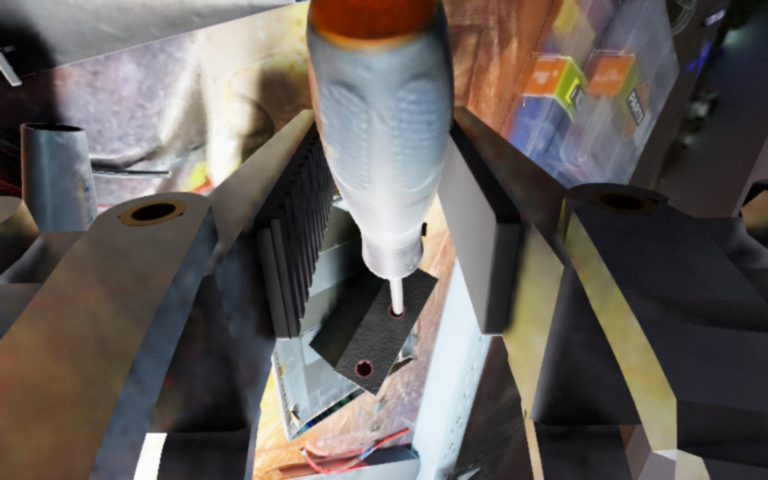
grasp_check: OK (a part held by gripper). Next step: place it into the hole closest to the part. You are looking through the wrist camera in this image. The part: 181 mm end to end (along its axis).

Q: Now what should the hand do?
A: Tilt the part's rear end 3 deg right and 8 deg down in the image, pivoting on its leading end. Shift the part 2.1 mm up in the image. Then guide it straight in.
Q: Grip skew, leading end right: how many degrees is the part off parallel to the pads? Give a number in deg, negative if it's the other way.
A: 2
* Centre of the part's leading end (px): (398, 313)
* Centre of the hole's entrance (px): (396, 310)
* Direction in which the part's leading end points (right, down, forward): [0.04, 0.45, 0.89]
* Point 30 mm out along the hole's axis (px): (399, 300)
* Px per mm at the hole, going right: 1.8
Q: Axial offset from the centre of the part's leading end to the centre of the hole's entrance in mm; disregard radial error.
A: Can't tell exactly when looking along the axis: about 0 to 22 mm. A look from the side would help.
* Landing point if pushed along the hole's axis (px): (398, 313)
